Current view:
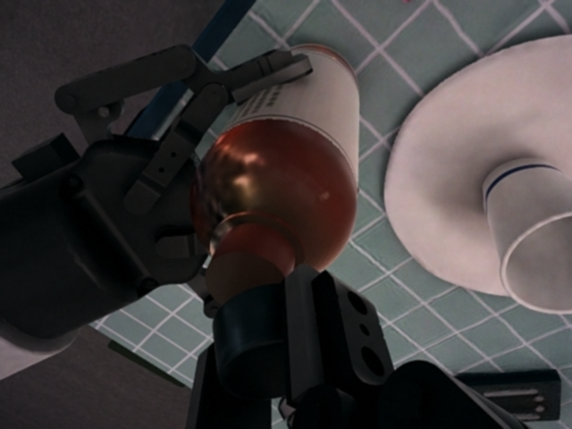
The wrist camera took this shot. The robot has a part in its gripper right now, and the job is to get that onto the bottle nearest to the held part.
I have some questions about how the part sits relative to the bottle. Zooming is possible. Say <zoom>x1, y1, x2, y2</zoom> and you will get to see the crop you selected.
<zoom>150, 219, 360, 429</zoom>
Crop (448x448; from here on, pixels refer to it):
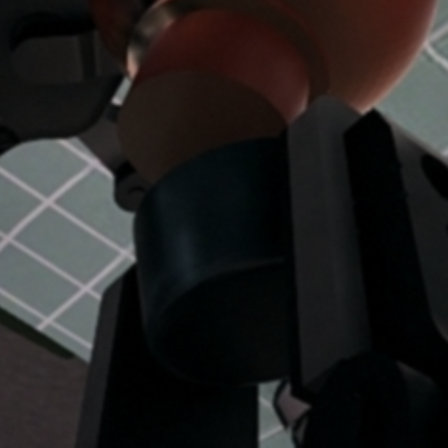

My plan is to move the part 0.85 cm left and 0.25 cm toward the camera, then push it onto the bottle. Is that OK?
No. Tilt the part's tail end 22° left and 3° toward the camera, pivoting on its leading end. Then make that move, and guide it straight on.

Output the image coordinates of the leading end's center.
(249, 212)

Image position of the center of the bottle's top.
(204, 142)

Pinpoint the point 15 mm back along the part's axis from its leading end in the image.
(272, 316)

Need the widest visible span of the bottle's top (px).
182 px

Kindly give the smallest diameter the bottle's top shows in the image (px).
130 px

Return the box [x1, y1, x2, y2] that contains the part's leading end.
[131, 135, 361, 279]

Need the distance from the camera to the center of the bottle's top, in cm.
12.4 cm

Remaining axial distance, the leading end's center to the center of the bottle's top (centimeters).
0.76 cm

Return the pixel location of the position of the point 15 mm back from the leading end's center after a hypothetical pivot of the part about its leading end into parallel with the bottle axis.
(225, 308)

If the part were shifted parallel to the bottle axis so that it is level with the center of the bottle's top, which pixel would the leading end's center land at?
(260, 172)

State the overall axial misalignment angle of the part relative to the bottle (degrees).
23°

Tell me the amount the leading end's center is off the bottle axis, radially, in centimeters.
0.88 cm
